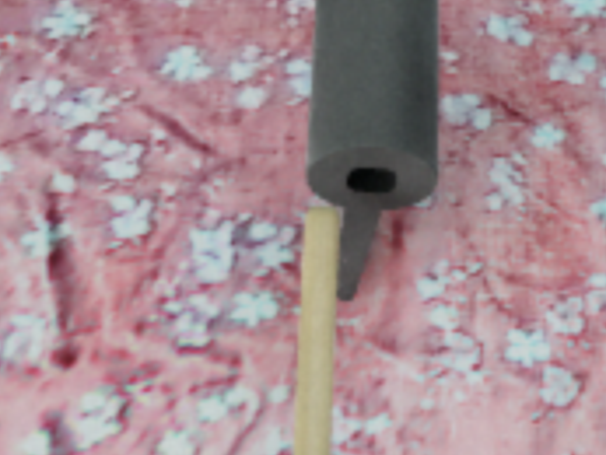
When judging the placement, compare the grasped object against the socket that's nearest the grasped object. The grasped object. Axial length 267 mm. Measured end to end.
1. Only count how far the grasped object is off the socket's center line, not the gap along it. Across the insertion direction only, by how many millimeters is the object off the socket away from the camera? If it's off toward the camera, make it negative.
-2.5 mm

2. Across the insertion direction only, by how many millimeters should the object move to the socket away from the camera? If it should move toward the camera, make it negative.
+2.5 mm
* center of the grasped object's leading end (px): (322, 209)
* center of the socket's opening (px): (371, 180)
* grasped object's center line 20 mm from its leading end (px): (318, 299)
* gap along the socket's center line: 8.4 mm
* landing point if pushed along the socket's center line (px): (324, 173)
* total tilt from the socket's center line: 0°
